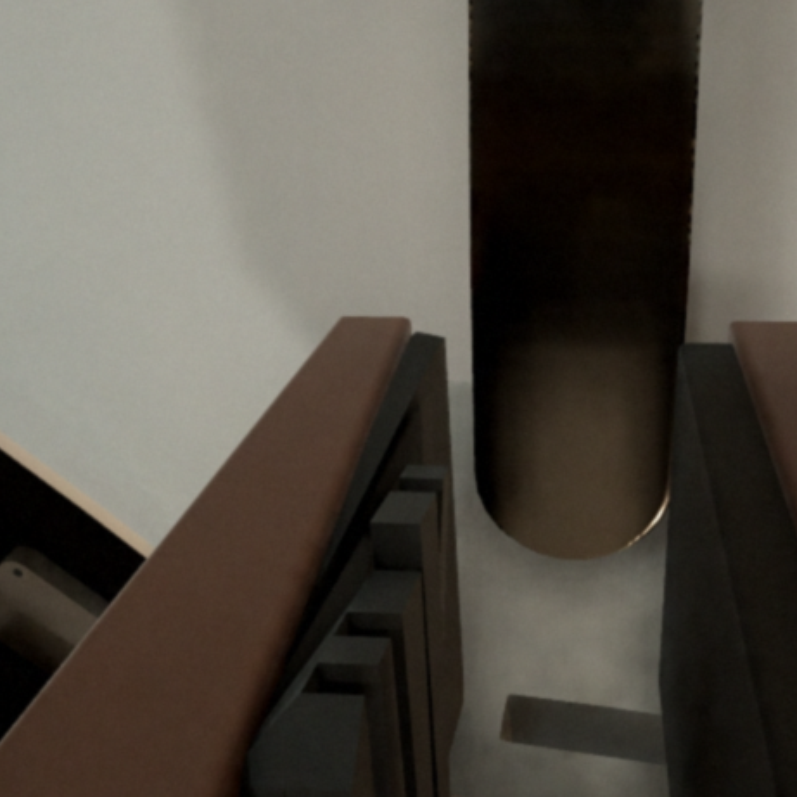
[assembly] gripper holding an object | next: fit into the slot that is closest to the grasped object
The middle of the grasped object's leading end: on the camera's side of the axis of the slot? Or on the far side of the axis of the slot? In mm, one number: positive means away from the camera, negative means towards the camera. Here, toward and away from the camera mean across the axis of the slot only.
6.7

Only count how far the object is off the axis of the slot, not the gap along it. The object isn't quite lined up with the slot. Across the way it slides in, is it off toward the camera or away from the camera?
away

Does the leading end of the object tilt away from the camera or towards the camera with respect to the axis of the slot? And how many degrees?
24° towards

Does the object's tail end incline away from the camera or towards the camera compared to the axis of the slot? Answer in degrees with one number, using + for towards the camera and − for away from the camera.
-24

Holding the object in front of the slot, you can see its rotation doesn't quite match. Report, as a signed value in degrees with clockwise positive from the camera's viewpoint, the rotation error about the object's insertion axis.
-6 degrees
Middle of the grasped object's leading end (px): (573, 550)
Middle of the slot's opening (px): (602, 730)
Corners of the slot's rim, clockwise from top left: (507, 692), (705, 720), (702, 770), (497, 740)
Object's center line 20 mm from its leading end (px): (579, 254)
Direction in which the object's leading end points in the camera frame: [0.00, 0.90, 0.43]
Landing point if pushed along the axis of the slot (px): (573, 643)
